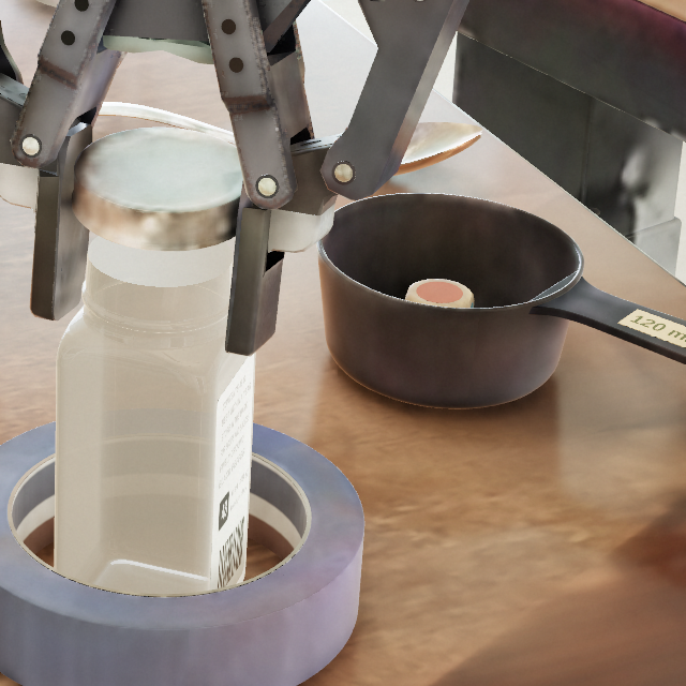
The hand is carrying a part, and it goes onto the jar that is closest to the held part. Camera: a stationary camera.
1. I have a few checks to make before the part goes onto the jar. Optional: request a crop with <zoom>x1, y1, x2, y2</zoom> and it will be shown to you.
<zoom>10, 110, 290, 390</zoom>
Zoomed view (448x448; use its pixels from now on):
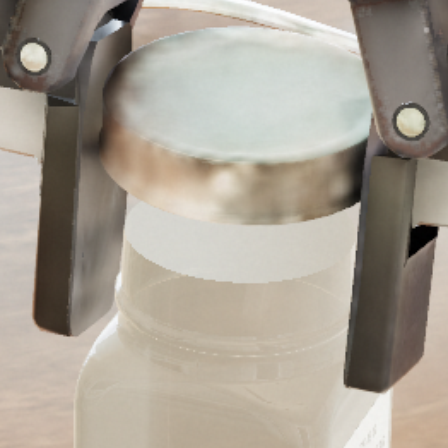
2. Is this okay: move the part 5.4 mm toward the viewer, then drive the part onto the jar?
No. That move goes the wrong way. Swing the part's rear end 4° away from the viewer, pivoting on its bottom. Move the part 5.4 mm away from the viewer. Then guide it straight on.
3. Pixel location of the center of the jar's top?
[240, 228]
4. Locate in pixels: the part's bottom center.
[245, 153]
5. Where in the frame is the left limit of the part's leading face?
[97, 147]
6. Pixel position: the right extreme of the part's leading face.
[393, 159]
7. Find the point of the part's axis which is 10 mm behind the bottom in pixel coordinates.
[248, 96]
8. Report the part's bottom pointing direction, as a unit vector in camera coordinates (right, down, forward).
[-0.07, 0.84, 0.53]
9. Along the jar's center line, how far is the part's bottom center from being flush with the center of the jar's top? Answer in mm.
15.6 mm
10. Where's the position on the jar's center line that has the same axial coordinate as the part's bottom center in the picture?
[242, 138]
